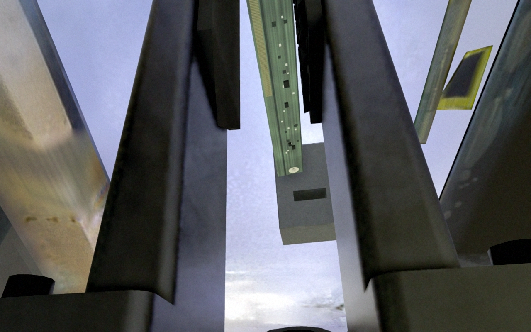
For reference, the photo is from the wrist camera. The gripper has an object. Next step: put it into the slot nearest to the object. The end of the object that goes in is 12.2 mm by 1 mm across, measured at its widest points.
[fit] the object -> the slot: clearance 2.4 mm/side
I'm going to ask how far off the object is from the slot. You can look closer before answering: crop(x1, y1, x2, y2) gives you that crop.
crop(230, 120, 340, 230)
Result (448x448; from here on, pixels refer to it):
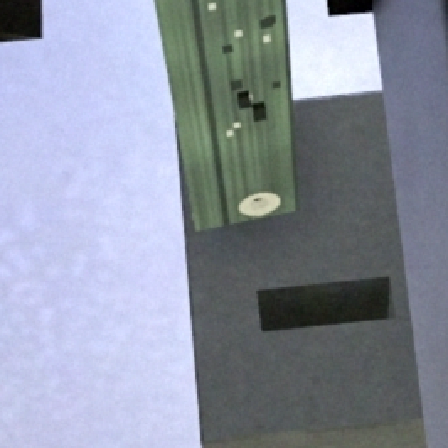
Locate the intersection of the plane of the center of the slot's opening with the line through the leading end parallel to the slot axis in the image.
[258, 306]
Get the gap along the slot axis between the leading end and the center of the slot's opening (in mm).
23.6 mm
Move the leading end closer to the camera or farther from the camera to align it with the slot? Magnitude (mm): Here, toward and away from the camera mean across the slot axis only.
Closer, 0.4 mm
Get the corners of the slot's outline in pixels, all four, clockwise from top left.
[255, 290], [389, 276], [395, 318], [260, 332]
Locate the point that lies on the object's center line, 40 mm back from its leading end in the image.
[222, 14]
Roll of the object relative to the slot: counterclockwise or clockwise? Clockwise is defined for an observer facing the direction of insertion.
Counterclockwise
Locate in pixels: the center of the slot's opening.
[325, 304]
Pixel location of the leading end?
[246, 217]
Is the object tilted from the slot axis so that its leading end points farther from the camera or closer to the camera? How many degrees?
0°
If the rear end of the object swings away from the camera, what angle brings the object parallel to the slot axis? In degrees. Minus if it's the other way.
0
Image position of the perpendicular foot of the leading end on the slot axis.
[320, 214]
